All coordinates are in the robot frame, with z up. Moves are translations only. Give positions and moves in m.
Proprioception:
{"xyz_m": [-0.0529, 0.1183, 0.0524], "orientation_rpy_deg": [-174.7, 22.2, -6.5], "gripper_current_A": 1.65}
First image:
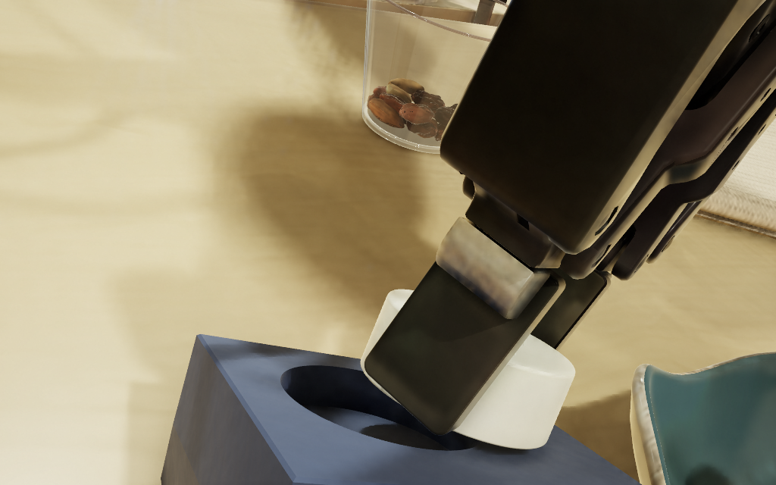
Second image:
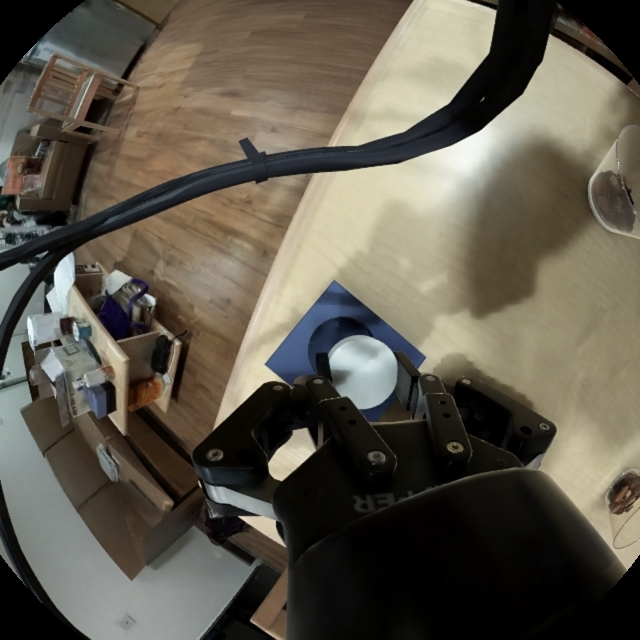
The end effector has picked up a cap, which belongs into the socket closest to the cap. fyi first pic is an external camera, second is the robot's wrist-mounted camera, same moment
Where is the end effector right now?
[-0.0529, 0.1183, 0.0524]
